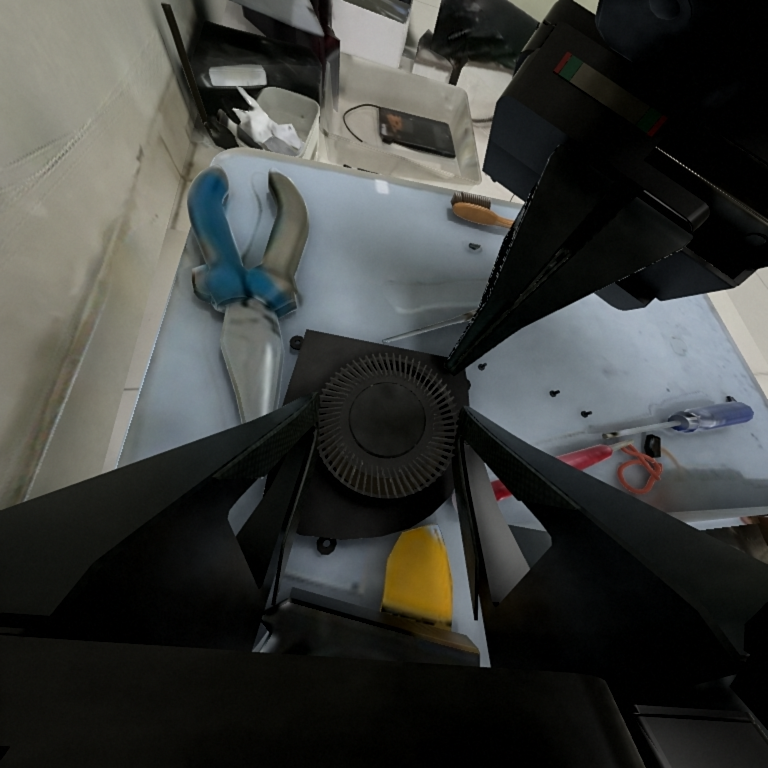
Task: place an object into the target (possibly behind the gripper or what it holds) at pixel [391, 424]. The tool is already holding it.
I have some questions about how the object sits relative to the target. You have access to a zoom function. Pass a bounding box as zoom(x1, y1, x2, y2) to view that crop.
zoom(210, 330, 520, 640)
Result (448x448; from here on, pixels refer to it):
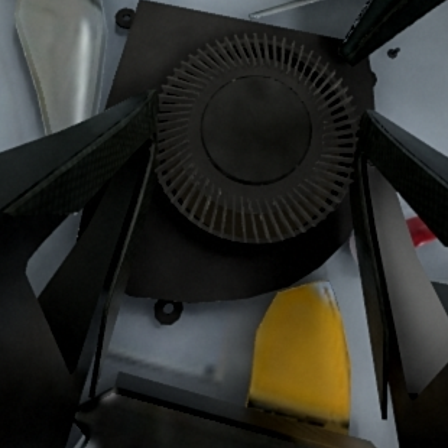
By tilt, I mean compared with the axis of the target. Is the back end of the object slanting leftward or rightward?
It slants leftward.
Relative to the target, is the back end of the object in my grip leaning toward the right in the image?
No
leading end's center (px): [255, 131]
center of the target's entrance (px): [262, 136]
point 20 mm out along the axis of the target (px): [280, 121]
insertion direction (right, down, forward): [-0.21, 0.34, 0.92]
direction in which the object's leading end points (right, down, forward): [-0.05, 0.38, 0.92]
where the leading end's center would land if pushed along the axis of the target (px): [249, 136]
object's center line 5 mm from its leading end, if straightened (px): [259, 127]
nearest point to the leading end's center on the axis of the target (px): [269, 131]
